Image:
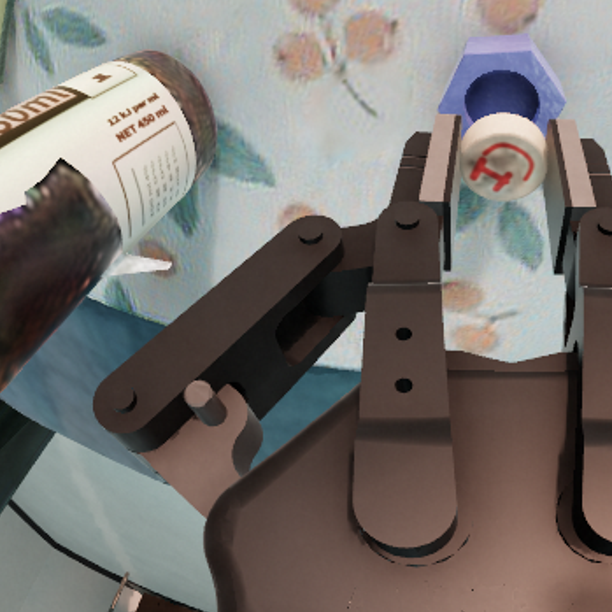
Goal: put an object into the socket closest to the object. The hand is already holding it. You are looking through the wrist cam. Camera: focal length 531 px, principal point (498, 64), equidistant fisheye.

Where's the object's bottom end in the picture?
(503, 147)
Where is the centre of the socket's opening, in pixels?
(501, 106)
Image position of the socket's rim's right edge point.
(540, 106)
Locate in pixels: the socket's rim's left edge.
(463, 106)
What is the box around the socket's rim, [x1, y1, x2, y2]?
[463, 70, 539, 141]
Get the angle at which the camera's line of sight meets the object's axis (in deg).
34.3
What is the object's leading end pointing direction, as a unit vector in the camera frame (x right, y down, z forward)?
[0.01, -0.43, 0.90]
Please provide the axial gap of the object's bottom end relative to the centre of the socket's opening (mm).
31.8
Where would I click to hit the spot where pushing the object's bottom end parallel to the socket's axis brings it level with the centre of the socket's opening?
(503, 107)
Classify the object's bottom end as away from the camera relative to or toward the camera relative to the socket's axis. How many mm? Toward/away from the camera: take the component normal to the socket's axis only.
0.2 mm away
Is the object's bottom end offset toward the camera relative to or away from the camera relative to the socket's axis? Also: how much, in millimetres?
0.2 mm away
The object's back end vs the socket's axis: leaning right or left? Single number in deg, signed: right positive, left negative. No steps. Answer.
0.0
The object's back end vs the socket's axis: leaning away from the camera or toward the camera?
Away
